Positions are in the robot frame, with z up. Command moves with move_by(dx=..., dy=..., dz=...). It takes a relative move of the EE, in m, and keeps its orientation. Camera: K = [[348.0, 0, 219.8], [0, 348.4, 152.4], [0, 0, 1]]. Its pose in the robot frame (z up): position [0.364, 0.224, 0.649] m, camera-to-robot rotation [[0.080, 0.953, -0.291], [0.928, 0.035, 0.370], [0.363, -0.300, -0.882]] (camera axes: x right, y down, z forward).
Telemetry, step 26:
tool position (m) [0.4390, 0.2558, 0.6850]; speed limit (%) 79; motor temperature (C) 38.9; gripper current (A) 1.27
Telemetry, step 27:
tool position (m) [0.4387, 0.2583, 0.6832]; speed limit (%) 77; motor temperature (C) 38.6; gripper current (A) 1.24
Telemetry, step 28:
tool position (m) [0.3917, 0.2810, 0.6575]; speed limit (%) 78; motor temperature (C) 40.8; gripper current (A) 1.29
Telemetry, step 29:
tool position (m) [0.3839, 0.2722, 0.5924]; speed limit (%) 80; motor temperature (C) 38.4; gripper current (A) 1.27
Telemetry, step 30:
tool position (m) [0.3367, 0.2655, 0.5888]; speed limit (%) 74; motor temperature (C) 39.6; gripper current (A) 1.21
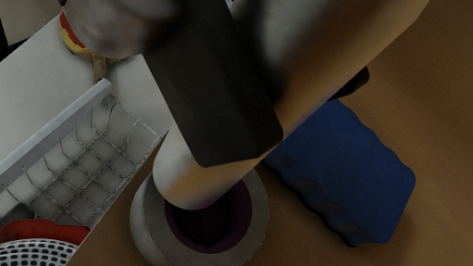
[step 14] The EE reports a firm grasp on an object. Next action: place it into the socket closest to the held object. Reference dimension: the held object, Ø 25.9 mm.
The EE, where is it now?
[0.3367, 0.2655, 0.5888]
